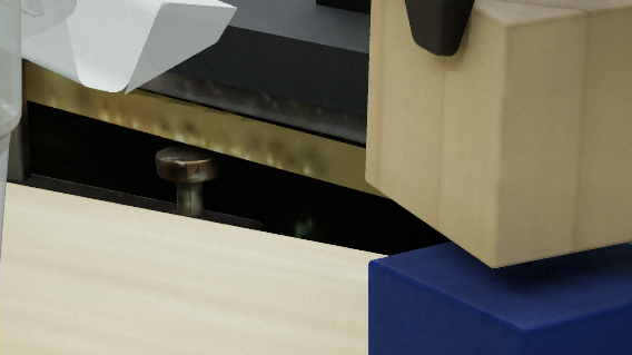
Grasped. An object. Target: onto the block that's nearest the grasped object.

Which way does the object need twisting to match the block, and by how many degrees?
Counterclockwise, 6°
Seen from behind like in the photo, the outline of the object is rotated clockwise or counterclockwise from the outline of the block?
clockwise
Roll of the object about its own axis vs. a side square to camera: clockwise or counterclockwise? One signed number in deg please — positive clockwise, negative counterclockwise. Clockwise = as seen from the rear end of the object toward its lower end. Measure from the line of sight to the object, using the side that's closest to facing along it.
-33
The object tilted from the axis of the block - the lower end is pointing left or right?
Left
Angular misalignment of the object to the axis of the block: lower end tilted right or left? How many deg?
2 degrees left
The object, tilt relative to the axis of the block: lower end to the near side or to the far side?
Far side
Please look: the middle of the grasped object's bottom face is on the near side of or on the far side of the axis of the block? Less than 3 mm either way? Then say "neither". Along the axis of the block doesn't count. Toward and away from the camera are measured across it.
Far side
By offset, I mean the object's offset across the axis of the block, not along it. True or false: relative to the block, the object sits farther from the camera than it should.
True
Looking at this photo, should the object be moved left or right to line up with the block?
It should be moved right.
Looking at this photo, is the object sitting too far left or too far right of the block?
It's sitting too far left.
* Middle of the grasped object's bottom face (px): (533, 204)
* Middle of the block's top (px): (542, 269)
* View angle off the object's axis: 68 degrees
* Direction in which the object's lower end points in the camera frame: [-0.01, 0.92, 0.39]
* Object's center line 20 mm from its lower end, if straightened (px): (535, 111)
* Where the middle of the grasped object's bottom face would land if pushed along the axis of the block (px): (532, 252)
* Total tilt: 5 degrees
